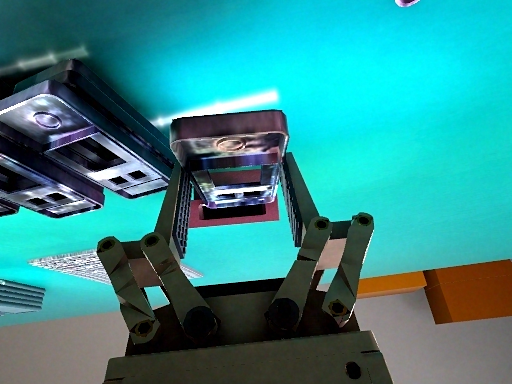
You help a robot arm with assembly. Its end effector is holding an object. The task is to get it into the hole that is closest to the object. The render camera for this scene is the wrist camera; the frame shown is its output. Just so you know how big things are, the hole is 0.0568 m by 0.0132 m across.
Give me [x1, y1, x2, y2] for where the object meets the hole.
[100, 60, 300, 260]
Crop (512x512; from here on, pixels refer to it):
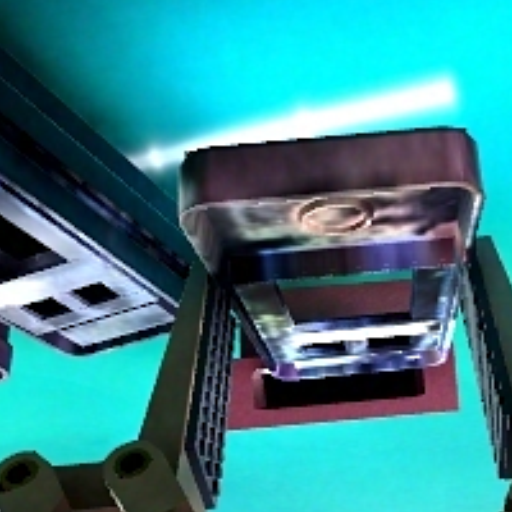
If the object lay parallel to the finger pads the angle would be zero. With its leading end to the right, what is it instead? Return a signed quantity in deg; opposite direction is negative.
0
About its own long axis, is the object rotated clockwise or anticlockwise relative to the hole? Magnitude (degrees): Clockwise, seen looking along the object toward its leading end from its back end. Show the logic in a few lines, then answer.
Across its leading end, its midline runs from (284, 363) to (433, 348)
Matched to the hole, that would run from (284, 362) to (433, 349)
So it's rolled about 0°
So: 0°
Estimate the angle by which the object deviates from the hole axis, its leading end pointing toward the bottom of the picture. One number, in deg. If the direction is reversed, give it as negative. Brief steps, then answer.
Leading end at (359, 356)
50 mm back along its center line: (351, 307)
If it were straight, that would be at (361, 345)
The difference has a component of 38.6 px toward the top of the picture
At about 3.68 px/mm, that's 38.6 / 3.68 = 10.5 mm
Its back end leans asin(10.5 / 50) = 12° that way, so its leading end points toward the bottom of the picture
So: 12
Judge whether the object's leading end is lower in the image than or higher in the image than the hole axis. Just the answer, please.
higher
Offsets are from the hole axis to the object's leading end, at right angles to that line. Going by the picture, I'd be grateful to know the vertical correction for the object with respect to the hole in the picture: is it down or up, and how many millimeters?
Down, 9.0 mm
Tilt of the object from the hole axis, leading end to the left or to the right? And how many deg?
right, 3°
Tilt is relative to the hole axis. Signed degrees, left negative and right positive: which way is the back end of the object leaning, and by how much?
-3°
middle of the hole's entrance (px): (339, 383)
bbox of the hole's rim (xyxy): [251, 356, 425, 410]
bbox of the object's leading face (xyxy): [283, 332, 435, 380]
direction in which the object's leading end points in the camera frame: [-0.01, 0.28, 0.96]
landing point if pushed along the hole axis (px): (359, 356)
